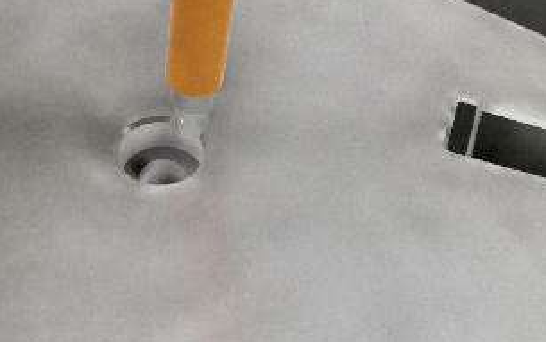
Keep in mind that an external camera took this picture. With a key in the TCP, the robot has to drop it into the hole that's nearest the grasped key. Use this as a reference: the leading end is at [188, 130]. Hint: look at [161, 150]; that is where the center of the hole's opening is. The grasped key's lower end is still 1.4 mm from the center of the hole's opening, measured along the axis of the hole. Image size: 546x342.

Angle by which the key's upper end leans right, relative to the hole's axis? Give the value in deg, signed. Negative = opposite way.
4.6
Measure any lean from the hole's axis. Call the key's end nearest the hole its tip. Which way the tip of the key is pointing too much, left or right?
It points too much to the left.
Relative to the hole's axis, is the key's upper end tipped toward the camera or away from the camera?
away
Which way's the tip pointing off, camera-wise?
Toward the camera.
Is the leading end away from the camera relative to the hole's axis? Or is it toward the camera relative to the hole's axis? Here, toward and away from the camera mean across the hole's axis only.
away
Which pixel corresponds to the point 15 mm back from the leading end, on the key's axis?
[196, 59]
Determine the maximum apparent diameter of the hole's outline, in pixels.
87 px
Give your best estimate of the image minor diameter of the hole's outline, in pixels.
63 px
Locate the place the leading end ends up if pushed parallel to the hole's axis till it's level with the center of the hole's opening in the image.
[188, 136]
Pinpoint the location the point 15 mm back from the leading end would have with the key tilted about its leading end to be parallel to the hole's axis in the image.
[186, 62]
